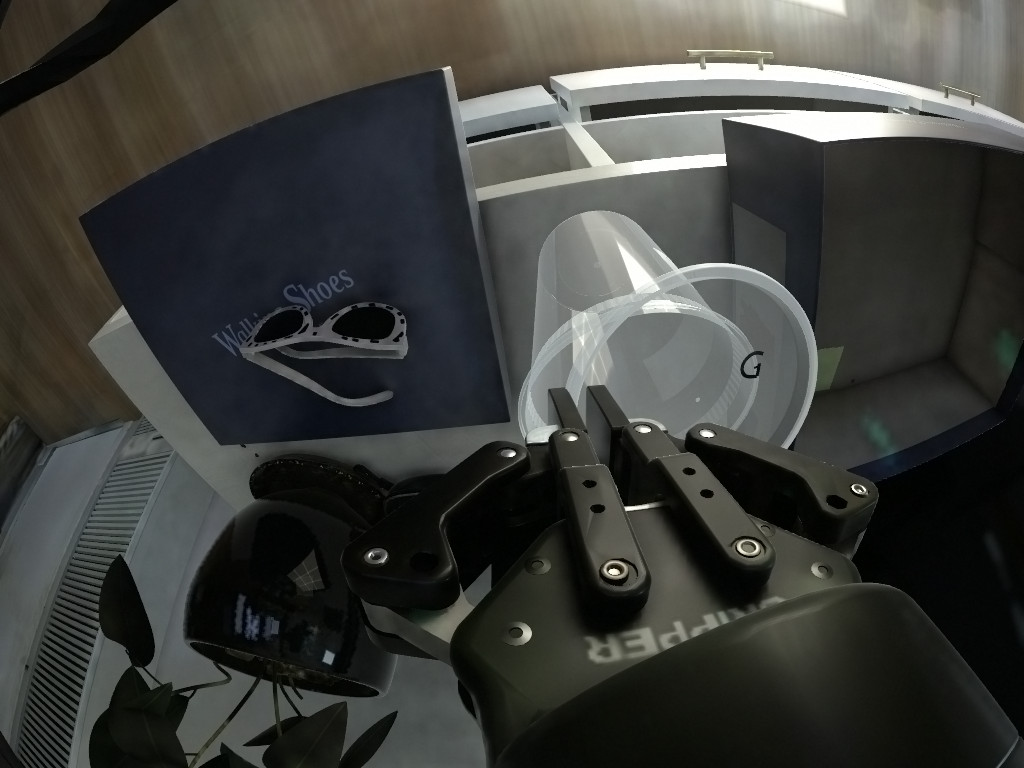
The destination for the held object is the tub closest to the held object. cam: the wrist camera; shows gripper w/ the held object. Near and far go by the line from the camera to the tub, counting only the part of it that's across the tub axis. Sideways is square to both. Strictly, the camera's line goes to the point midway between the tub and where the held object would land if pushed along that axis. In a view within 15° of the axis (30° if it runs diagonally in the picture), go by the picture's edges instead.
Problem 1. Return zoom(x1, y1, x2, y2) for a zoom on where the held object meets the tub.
zoom(400, 70, 900, 570)
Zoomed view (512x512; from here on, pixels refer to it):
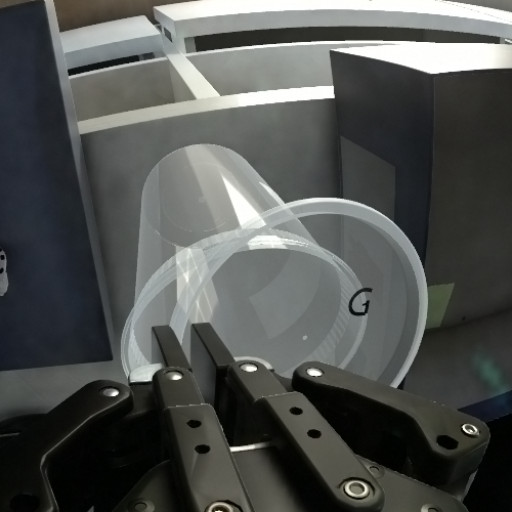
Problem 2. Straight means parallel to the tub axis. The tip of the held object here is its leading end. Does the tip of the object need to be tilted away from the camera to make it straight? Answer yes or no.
no
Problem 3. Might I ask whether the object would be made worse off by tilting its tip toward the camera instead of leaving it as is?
No
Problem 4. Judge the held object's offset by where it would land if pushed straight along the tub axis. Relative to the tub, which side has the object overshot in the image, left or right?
Right
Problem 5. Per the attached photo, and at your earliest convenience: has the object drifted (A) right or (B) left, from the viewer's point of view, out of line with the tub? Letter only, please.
A
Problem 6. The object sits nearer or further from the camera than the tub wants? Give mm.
Nearer, 14 mm.
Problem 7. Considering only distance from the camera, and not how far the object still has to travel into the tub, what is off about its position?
It is too close to the camera
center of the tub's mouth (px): [249, 348]
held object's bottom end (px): [304, 337]
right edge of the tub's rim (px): [360, 305]
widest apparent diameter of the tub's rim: 238 px
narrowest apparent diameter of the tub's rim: 160 px
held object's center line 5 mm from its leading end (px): [309, 343]
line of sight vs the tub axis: 49 deg
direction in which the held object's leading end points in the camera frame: [-0.05, -0.46, 0.89]
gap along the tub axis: 1.7 cm
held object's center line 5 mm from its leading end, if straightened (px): [308, 345]
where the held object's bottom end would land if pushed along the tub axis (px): [292, 309]
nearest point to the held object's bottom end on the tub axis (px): [257, 376]
